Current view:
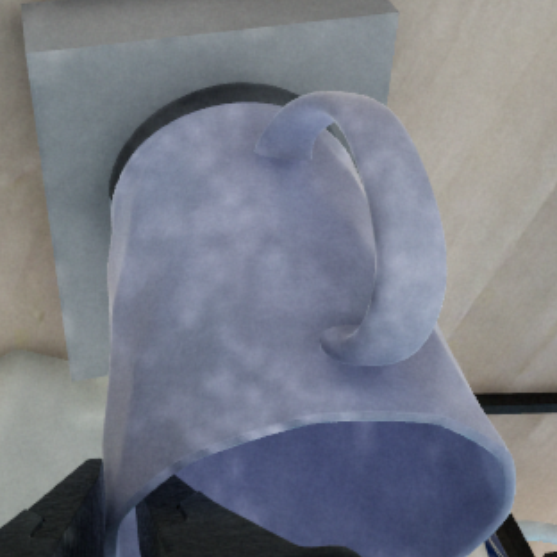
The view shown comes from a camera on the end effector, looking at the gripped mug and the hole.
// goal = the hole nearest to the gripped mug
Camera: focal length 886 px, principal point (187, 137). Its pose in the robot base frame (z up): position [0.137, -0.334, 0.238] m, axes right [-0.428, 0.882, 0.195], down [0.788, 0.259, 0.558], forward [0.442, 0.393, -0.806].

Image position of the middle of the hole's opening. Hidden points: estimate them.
(226, 184)

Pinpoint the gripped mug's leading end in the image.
(232, 195)

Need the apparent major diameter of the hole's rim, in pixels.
237 px

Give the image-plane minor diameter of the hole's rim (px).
182 px

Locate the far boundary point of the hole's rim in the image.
(256, 263)

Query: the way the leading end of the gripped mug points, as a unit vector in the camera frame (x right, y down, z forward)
[-0.12, -0.64, 0.76]

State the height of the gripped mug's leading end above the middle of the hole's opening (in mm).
12.8 mm

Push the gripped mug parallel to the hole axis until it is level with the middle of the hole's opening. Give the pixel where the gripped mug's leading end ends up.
(222, 169)

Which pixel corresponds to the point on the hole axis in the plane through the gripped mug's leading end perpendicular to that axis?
(236, 210)

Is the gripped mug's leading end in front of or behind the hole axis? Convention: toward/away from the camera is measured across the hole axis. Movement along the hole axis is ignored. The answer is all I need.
In front

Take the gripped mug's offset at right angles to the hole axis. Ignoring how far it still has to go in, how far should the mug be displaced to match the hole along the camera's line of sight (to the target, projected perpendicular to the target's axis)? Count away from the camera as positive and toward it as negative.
+6.2 mm

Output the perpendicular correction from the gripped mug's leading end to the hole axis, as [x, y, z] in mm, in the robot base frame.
[4.8, 3.9, 0.0]

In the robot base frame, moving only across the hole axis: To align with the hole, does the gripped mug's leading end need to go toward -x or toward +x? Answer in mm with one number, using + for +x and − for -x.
+4.8

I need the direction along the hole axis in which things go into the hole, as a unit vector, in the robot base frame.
[0.00, 0.00, -1.00]

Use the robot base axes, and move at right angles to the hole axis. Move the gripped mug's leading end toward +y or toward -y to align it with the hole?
+y

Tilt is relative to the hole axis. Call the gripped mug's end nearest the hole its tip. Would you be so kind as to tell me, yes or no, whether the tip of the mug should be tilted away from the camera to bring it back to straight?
Yes

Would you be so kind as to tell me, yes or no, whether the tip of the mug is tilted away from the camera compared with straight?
No

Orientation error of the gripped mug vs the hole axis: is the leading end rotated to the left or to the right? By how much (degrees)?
Right, 6°

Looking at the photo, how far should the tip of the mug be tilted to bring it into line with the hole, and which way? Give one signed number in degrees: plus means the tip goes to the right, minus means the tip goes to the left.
-6°

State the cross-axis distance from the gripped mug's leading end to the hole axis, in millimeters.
6.2 mm
